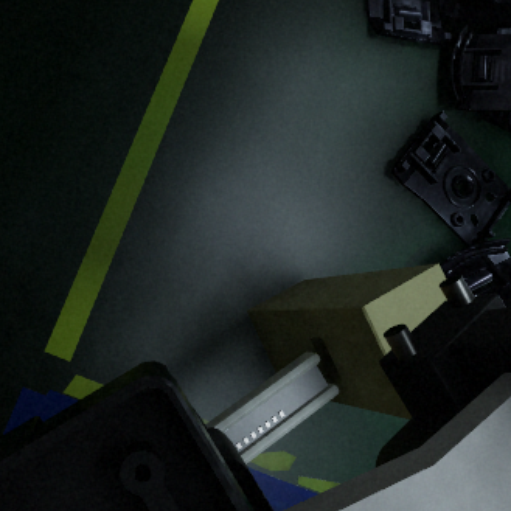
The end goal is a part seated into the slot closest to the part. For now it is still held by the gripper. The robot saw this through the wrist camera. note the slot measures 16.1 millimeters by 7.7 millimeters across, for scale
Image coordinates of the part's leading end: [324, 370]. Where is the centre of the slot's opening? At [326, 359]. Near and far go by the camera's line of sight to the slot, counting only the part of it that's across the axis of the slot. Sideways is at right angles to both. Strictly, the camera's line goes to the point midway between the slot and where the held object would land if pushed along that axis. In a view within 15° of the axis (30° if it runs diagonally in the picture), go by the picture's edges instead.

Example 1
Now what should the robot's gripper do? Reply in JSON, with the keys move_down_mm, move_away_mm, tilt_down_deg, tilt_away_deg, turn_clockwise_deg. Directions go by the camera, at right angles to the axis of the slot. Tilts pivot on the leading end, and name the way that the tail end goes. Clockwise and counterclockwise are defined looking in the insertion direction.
{"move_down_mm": -2.6, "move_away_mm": 0.6, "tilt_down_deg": -5, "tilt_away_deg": -3, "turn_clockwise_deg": 0}
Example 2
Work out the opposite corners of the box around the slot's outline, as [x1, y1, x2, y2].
[309, 337, 343, 383]
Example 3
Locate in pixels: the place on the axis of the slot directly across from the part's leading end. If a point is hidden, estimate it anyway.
[318, 364]
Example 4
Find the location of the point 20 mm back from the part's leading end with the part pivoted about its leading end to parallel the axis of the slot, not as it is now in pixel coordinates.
[274, 400]
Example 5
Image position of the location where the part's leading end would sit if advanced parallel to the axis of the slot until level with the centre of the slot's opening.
[331, 366]
